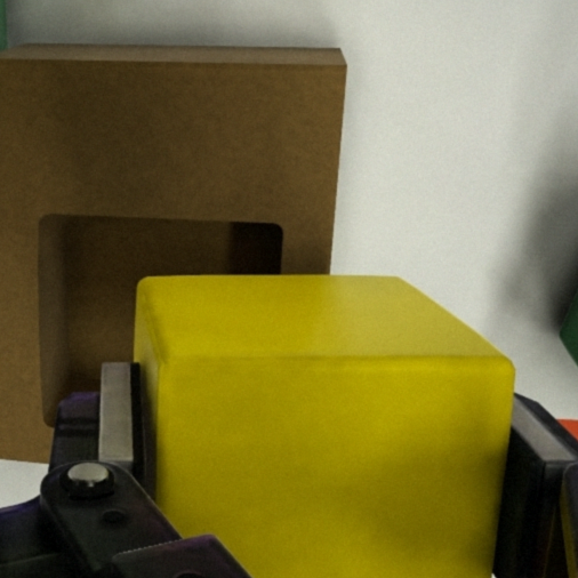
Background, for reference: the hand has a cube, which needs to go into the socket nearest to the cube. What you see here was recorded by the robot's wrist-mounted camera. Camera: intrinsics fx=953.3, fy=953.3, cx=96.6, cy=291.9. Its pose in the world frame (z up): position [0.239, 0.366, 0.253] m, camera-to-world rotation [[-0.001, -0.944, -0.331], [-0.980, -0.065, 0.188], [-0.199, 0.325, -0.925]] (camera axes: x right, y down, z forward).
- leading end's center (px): (262, 397)
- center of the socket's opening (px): (154, 332)
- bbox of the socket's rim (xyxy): [36, 211, 283, 448]
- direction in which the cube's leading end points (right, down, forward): [0.01, -0.26, 0.97]
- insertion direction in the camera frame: [0.20, -0.32, 0.92]
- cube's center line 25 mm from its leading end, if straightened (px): (256, 460)
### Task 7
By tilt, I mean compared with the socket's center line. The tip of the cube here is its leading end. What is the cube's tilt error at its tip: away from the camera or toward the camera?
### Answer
The tip is off by 6.4° away from the camera.
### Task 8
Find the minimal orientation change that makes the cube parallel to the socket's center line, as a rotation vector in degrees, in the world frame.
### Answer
[-11, -4, 0]
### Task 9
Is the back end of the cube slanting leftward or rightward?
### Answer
It slants rightward.
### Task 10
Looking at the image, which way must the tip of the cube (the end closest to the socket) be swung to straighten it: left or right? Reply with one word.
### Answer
right
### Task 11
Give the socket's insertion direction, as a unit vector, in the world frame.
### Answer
[0.00, 0.00, -1.00]
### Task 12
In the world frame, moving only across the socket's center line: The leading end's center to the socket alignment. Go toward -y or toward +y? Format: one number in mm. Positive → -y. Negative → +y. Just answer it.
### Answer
-25.6
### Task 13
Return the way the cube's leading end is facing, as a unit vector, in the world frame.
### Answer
[-0.08, 0.19, -0.98]
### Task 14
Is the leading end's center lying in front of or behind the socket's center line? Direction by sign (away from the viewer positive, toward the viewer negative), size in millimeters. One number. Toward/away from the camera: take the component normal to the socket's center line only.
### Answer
-6.1
